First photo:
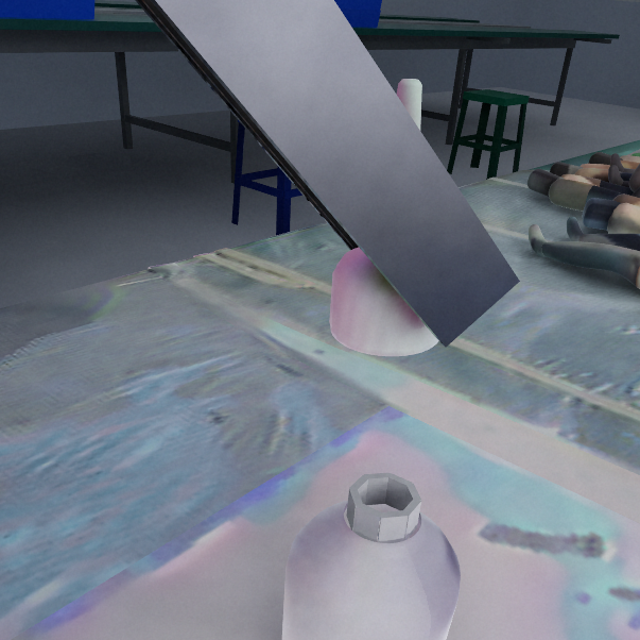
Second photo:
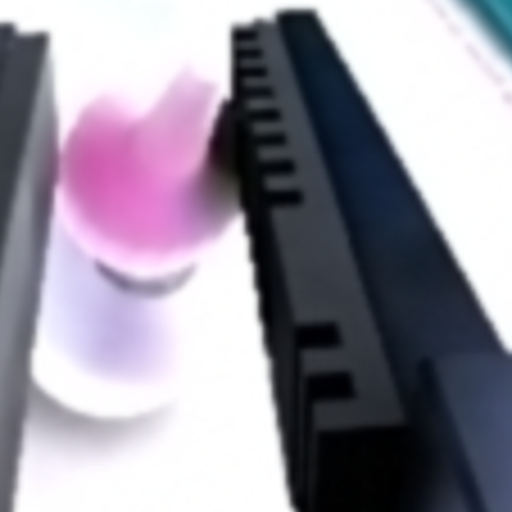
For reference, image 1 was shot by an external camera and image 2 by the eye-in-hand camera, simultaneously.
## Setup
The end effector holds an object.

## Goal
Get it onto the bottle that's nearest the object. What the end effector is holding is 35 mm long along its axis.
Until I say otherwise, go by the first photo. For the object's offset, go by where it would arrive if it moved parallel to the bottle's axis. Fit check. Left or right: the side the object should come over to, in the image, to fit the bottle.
Right
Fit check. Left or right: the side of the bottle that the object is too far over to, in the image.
Left
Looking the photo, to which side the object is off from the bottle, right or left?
Left
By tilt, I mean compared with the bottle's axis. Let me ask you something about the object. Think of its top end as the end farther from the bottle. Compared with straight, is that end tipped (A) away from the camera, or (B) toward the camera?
B
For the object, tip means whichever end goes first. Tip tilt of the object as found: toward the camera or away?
As found, the tip is tilted 6° away from the camera.
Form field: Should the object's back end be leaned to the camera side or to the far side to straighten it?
The back end should be leaned 6° to the far side.
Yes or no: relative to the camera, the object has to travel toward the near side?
No
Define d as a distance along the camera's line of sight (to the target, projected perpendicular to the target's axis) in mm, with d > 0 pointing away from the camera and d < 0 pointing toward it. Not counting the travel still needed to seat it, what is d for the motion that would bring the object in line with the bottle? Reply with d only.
1.0
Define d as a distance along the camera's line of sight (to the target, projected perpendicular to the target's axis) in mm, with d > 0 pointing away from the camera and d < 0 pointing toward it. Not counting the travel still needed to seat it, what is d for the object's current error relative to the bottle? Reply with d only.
-1.0
